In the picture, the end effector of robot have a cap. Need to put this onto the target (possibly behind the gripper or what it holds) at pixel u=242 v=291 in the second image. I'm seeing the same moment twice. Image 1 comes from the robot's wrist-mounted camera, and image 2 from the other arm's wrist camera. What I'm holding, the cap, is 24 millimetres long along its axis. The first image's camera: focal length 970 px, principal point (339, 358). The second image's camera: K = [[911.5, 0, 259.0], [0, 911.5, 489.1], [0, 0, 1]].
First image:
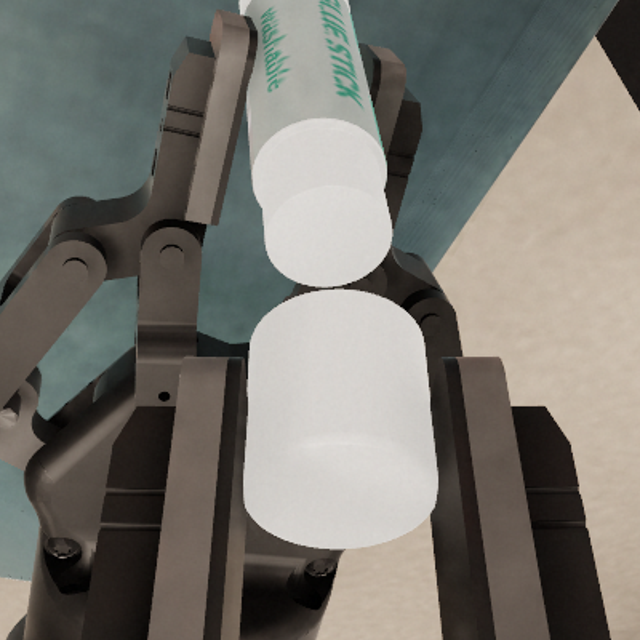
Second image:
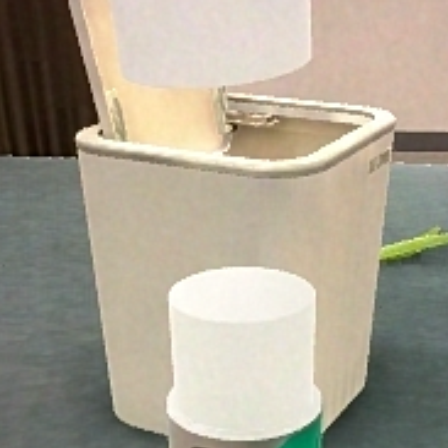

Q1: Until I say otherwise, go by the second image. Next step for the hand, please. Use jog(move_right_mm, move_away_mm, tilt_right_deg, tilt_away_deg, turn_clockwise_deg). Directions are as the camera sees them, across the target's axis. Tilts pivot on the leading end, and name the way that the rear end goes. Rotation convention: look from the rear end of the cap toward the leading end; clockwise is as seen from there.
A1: jog(2.7, -3.1, 4, 3, 0)
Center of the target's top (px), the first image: (329, 239)
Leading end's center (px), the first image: (337, 351)
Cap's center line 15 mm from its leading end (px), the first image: (339, 440)
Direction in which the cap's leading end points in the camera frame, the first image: [-0.02, -0.74, 0.67]
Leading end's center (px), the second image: (215, 63)
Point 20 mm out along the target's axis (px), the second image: (239, 140)
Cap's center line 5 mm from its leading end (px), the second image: (211, 18)
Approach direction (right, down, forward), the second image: [0.00, 0.83, 0.56]
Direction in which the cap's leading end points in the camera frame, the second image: [0.07, 0.79, 0.61]
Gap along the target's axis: 28.3 mm
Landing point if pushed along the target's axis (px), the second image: (222, 283)
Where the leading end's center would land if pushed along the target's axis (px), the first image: (318, 221)
